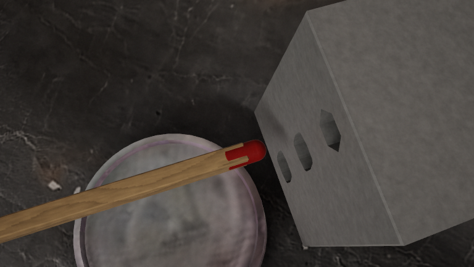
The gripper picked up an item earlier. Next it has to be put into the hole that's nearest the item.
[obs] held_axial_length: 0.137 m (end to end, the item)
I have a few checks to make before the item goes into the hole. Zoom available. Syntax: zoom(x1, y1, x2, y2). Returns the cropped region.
zoom(180, 40, 340, 200)
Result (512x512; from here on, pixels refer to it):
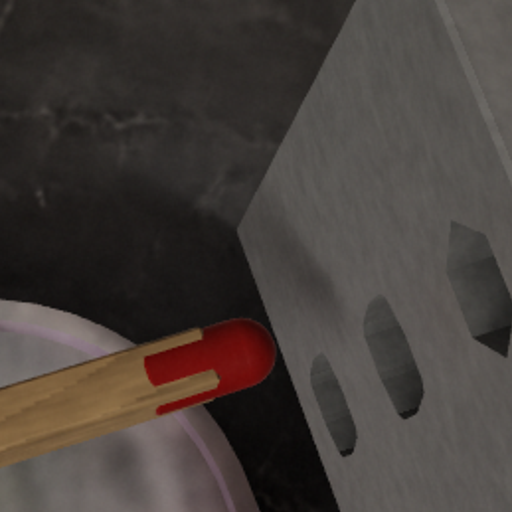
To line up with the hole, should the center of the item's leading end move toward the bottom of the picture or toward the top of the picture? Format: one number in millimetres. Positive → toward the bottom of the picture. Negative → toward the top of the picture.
+5.2
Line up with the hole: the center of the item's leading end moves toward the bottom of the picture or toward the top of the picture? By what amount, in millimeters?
5.2 mm down
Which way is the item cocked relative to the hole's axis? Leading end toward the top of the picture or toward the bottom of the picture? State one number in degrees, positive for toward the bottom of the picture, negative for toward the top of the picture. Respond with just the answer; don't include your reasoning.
+0.6
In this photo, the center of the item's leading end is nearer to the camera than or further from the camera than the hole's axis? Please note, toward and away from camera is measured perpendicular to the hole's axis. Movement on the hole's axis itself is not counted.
Further
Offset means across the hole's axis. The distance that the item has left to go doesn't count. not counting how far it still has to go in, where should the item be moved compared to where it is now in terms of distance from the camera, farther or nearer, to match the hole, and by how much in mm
nearer, 2.7 mm
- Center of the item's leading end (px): x=273, y=342
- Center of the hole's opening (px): x=392, y=357
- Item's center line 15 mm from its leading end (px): x=134, y=386
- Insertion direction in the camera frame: [0.94, -0.29, 0.19]
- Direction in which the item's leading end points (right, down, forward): [0.94, -0.29, 0.17]
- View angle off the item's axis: 77.4°
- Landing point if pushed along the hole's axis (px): x=368, y=312
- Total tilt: 1.5°
